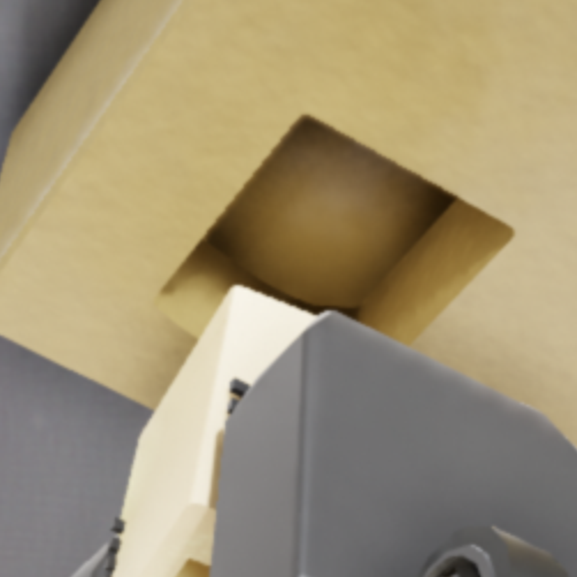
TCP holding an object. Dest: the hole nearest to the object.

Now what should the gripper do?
Tilt the object's rear end 4 deg to the right and 4 deg toward the viewer, pivoting on its leading end. Turn it 8 deg clockwise, as seen from its rear end. Shift the object 1.9 mm to the right and 4.5 mm toward the viewer. Then push it straight in.
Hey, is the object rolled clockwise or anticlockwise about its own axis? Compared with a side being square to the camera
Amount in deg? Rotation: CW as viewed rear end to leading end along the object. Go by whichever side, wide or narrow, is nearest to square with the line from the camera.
Clockwise, 18 deg
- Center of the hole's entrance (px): (322, 276)
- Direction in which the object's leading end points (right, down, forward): [0.15, -0.71, 0.69]
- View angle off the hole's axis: 40 deg
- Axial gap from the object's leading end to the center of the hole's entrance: 7.1 mm
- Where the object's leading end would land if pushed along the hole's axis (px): (288, 329)
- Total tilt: 6 deg
